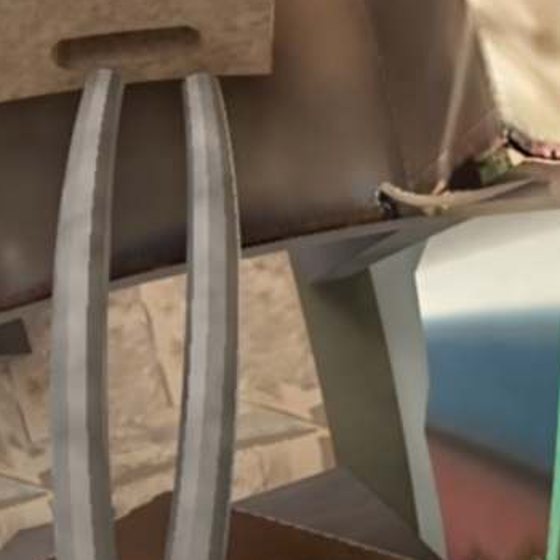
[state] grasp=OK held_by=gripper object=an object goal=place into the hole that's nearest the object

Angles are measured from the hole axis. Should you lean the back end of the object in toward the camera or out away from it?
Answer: toward

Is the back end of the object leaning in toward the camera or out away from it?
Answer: away

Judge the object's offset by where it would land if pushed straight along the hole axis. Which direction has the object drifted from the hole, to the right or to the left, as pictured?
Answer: It has drifted to the right.

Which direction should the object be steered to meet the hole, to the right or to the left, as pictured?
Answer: It should be steered to the left.

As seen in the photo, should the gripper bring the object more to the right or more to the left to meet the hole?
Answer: It should bring it more to the left.

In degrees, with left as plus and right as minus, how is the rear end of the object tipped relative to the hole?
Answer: +4°

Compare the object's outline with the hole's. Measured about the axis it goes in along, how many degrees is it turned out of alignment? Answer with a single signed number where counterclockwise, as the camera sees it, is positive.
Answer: -8 degrees

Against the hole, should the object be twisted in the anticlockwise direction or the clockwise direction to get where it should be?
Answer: anticlockwise

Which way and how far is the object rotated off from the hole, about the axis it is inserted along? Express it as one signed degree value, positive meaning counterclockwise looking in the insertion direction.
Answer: -8°
